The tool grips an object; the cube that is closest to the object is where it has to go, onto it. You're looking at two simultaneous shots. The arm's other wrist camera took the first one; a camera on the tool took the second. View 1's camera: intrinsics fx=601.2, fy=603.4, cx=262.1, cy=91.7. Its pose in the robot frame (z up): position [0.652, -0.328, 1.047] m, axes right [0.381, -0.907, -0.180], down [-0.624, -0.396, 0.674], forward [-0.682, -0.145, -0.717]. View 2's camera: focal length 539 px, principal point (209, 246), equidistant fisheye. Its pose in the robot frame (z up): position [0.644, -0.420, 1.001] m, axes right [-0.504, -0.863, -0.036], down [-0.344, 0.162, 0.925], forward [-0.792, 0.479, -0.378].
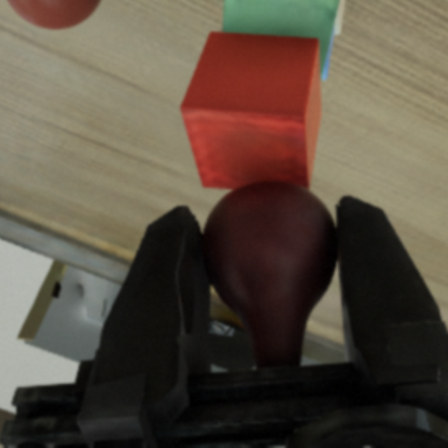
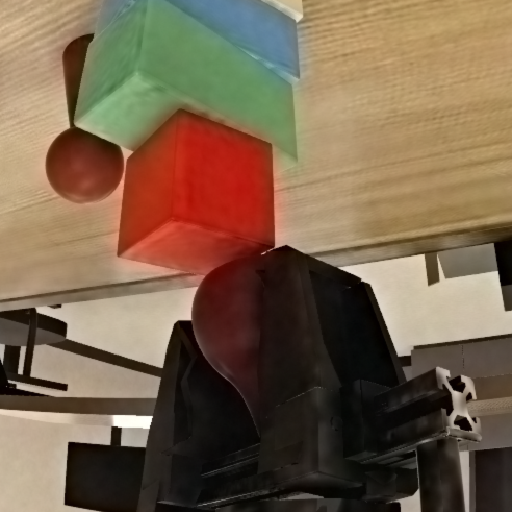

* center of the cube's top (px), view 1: (247, 155)
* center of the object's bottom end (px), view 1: (267, 214)
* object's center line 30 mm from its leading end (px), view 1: (276, 331)
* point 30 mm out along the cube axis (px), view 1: (218, 263)
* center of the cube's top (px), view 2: (194, 253)
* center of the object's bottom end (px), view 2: (254, 283)
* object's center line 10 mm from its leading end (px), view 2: (260, 319)
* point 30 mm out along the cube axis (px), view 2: (188, 374)
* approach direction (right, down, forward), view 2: [0.04, -0.92, 0.38]
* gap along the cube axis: 6.1 mm
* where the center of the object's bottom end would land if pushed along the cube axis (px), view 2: (254, 260)
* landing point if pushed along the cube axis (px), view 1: (271, 195)

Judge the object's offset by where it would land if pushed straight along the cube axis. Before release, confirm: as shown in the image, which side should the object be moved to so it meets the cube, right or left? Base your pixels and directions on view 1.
Left

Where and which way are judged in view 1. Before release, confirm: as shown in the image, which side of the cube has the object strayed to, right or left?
Right

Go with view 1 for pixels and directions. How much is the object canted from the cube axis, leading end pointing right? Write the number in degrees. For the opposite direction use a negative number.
-13

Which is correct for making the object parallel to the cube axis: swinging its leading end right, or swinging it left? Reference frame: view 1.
right

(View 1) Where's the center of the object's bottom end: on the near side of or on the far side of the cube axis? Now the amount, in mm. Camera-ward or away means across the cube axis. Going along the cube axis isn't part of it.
far side, 13.2 mm

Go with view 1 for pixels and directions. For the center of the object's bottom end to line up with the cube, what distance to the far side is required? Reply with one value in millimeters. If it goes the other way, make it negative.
-13.2
